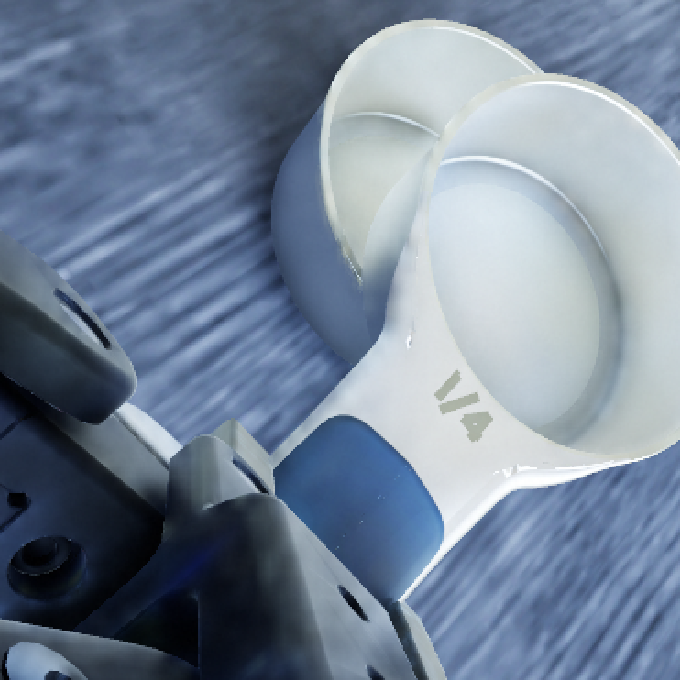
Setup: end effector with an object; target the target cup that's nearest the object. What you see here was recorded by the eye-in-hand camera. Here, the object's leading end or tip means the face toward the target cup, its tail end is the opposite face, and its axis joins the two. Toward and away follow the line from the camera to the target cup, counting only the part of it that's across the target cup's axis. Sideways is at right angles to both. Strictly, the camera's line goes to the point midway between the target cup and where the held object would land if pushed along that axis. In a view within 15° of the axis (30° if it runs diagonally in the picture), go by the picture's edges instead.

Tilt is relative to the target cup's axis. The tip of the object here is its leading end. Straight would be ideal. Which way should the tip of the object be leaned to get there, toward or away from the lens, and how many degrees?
Toward the lens, 4°
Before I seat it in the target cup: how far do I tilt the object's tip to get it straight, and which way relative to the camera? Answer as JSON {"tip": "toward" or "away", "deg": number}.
{"tip": "toward", "deg": 4}
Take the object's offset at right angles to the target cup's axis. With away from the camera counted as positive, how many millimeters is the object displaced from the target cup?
-11 mm
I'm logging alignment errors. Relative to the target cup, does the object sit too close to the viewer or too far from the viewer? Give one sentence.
It sits too close to the viewer.
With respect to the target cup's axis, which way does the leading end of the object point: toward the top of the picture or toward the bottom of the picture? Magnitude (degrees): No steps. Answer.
0°
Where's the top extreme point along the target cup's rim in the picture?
(401, 31)
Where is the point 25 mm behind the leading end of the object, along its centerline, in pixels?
(593, 265)
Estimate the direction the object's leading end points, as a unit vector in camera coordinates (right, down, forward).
[-0.51, 0.14, 0.85]
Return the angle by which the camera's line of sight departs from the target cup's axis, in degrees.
44°
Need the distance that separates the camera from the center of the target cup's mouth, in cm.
18.0 cm
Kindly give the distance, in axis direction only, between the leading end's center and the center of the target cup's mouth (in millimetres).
2 mm
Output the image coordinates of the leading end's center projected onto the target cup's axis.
(493, 190)
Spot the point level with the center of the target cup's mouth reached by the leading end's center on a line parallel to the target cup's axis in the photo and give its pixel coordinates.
(491, 311)
